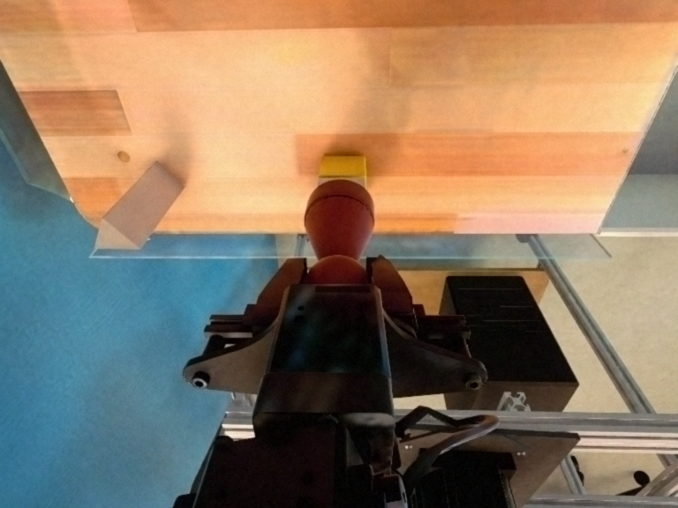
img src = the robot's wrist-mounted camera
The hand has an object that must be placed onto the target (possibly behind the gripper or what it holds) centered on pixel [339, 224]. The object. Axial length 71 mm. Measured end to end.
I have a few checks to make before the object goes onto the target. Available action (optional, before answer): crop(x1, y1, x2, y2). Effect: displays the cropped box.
crop(260, 150, 430, 320)
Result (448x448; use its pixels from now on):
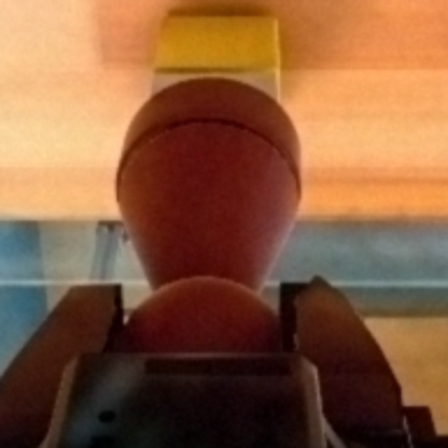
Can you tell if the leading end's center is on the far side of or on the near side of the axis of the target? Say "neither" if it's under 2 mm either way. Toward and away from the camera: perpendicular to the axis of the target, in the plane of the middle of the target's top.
neither
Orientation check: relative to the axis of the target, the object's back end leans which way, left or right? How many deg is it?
right, 1°
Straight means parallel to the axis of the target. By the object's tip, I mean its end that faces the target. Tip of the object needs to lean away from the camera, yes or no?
No
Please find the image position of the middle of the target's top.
(207, 196)
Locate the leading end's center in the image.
(208, 200)
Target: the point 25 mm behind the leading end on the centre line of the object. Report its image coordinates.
(206, 267)
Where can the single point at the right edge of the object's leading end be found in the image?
(297, 204)
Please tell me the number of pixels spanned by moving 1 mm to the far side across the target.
3.8
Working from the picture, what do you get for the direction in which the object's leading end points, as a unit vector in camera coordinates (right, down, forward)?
[0.02, -0.59, 0.81]
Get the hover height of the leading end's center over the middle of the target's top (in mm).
1 mm
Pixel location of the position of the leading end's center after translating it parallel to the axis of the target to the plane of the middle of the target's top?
(208, 197)
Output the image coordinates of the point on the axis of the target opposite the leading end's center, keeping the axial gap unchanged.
(207, 199)
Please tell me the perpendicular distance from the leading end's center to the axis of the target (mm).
0 mm
